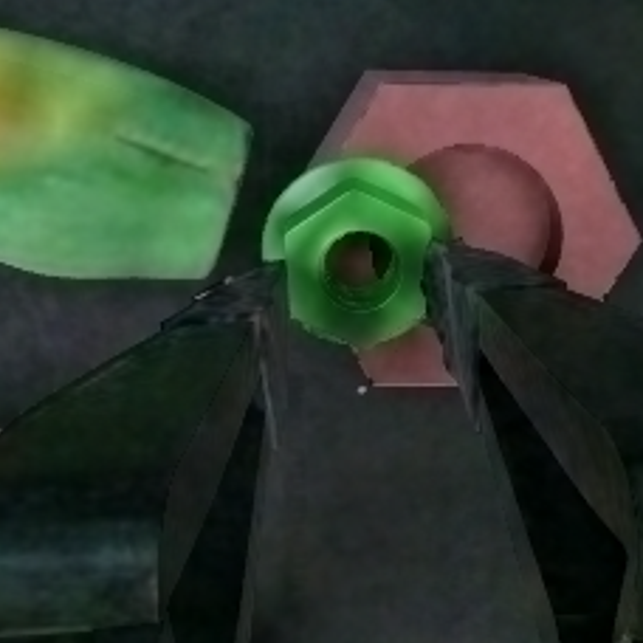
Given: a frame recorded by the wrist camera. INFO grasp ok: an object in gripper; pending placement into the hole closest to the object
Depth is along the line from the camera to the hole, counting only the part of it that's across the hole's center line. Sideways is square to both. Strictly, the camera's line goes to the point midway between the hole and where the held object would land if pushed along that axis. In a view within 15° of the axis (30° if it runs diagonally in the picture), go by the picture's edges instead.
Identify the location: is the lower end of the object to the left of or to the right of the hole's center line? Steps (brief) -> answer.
Leading end at (357, 251), hole at (467, 240)
Gap along the axis ≈ 1.1 mm
Pushed straight in, it lands at (357, 250)
Its miss has a component of 101.1 px to the left
Scale that way ≈ 5.72 px/mm
Offset = 101.1 / 5.72 = 17.7 mm
Final answer: Left
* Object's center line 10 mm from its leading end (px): (359, 265)
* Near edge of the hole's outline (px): (422, 156)
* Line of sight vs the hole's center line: 18 deg
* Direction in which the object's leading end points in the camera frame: [-0.01, -0.17, 0.98]
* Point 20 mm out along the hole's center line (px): (492, 272)
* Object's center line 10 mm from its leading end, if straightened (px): (362, 267)
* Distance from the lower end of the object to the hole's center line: 19.4 mm
